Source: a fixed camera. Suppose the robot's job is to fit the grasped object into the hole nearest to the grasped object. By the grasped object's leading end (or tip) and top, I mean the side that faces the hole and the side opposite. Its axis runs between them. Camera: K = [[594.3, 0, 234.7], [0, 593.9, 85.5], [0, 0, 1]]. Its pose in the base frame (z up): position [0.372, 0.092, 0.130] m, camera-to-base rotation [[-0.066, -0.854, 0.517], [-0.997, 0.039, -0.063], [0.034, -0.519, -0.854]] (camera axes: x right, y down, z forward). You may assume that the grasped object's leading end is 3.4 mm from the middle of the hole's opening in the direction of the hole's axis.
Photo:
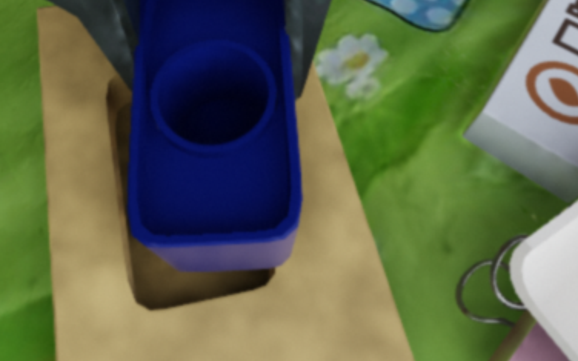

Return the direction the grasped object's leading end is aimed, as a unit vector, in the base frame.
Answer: [0.05, -0.12, -0.99]
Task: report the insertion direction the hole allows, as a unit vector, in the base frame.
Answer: [0.00, 0.00, -1.00]
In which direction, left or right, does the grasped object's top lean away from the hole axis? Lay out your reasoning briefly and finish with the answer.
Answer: Leading end at (226, 148)
20 mm back along its center line: (215, 102)
If it were straight, that would be at (228, 96)
The difference has a component of 14.0 px left
At about 6.14 px/mm, that's 14.0 / 6.14 = 2.3 mm
Its top leans asin(2.3 / 20) = 7° that way, so its leading end points right
Answer: left
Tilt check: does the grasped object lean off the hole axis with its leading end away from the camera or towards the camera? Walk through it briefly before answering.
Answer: If it were straight, the grasped object would be seen about 25° from end-on
It's seen about 23° from end-on
Its top leans 25 - 23 = 2° towards the camera, so its leading end points away from the camera
Answer: away
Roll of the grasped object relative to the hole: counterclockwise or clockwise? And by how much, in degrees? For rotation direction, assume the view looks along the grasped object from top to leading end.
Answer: clockwise, 10°
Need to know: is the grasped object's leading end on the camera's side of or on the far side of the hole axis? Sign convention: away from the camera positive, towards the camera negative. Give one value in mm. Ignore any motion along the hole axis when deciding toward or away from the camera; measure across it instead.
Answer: 2.5
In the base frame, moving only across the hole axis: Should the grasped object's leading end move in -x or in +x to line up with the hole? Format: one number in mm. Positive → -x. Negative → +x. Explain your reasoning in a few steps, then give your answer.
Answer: Move right ≈ -8.1 mm, along [-0.02, -1.00, 0.00]
Move away from the camera ≈ -2.5 mm, along [1.00, -0.02, 0.00]
x: -8.1 × -0.02 + -2.5 × 1.0 = -2.3 mm
Answer: 2.3
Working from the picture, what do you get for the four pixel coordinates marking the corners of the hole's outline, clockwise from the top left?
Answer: (102, 73), (226, 54), (284, 283), (131, 316)
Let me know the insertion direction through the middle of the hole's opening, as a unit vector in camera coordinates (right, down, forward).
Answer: [-0.03, 0.52, 0.85]
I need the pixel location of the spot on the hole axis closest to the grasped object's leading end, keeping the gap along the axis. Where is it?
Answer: (184, 162)
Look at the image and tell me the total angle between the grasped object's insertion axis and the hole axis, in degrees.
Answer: 7°
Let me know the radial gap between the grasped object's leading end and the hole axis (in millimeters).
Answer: 8.5 mm
